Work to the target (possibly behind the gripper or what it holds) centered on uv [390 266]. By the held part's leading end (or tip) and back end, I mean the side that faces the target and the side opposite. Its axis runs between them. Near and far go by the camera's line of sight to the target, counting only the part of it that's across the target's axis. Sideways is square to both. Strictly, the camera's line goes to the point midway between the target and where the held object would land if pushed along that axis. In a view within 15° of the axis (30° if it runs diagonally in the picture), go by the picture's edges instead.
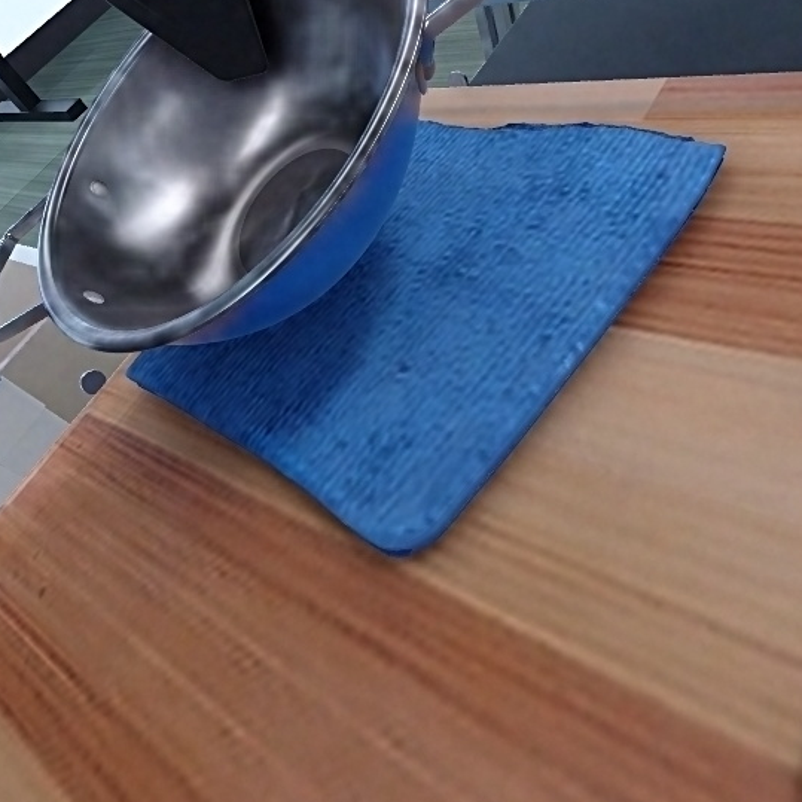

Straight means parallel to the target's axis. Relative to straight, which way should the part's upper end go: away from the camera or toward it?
Its upper end should go away from the camera.
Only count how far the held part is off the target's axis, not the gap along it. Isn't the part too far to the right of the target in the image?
No
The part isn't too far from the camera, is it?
Yes, it is.
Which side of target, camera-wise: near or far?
Far.
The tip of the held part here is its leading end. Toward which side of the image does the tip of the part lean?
Right
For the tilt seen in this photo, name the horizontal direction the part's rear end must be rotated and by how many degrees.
Right, 12.7°
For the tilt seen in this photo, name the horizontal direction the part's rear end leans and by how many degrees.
Left, 12.7°
